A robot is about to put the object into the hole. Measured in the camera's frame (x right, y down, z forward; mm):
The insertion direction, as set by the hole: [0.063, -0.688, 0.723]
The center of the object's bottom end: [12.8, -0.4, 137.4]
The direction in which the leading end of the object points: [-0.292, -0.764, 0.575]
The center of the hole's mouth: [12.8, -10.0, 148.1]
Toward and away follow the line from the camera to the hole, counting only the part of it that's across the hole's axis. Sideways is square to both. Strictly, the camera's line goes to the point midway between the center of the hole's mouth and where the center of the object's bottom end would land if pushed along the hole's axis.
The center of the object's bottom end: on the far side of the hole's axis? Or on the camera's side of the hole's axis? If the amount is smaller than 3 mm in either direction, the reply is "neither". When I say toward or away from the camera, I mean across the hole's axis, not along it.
neither

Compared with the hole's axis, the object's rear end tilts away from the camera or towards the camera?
away

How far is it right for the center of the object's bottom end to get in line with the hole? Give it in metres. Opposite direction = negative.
-0.0009

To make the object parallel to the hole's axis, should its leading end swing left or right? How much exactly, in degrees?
20° right
